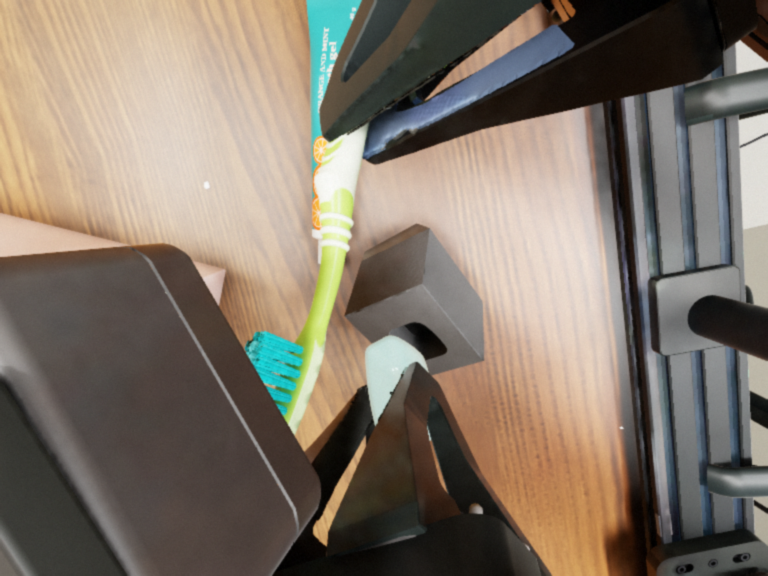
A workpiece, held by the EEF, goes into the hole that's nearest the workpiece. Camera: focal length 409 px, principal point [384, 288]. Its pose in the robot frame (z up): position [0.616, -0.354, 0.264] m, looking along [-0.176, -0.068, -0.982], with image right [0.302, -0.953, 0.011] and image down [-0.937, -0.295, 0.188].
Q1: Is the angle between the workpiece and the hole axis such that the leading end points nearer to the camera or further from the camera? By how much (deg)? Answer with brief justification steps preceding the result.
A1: Leading end at [392, 349]
10 mm back along its center line: [396, 371]
If it were straight, that would be at [389, 370]
The difference has a component of 0.5 px further from the camera
At about 1.57 px/mm, that's 0.5 / 1.57 = 0.3 mm
Its rear end leans asin(0.3 / 10) = 2° that way, so its leading end points nearer to the camera
So: nearer, 2°
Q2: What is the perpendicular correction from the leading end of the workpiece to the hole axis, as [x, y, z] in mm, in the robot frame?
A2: [-4.9, -10.8, -3.2]
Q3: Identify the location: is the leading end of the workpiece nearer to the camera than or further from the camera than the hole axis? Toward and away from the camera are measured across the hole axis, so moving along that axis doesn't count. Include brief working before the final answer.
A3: Leading end at [392, 349], hole at [416, 342]
Gap along the axis ≈ 12.0 mm
Pushed straight in, it lands at [396, 327]
Its miss has a component of 12.4 px nearer to the camera
Scale that way ≈ 1.56 px/mm
Offset = 12.4 / 1.56 = 7.9 mm
So: nearer
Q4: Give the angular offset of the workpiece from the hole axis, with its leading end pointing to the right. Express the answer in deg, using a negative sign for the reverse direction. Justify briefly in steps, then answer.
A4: Leading end at [392, 349]
10 mm back along its center line: [396, 371]
If it were straight, that would be at [389, 370]
The difference has a component of 7.4 px to the right
At about 2.66 px/mm, that's 7.4 / 2.66 = 2.8 mm
Its rear end leans asin(2.8 / 10) = 16° that way, so its leading end points to the left
So: -16
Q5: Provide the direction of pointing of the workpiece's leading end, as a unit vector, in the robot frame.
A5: [0.50, 0.28, -0.82]
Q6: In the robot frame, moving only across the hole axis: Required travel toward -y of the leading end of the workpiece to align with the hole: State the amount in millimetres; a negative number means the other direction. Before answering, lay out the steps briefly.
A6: Move to the right ≈ 9.3 mm, along [0.17, -0.98, 0.11]
Move further from the camera ≈ 8.0 mm, along [-0.82, -0.20, -0.54]
y: 9.3 × -0.98 + 8.0 × -0.2 = -10.7 mm
So: 10.7
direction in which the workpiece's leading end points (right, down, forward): [-0.12, -0.71, 0.69]
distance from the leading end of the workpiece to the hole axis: 12.3 mm
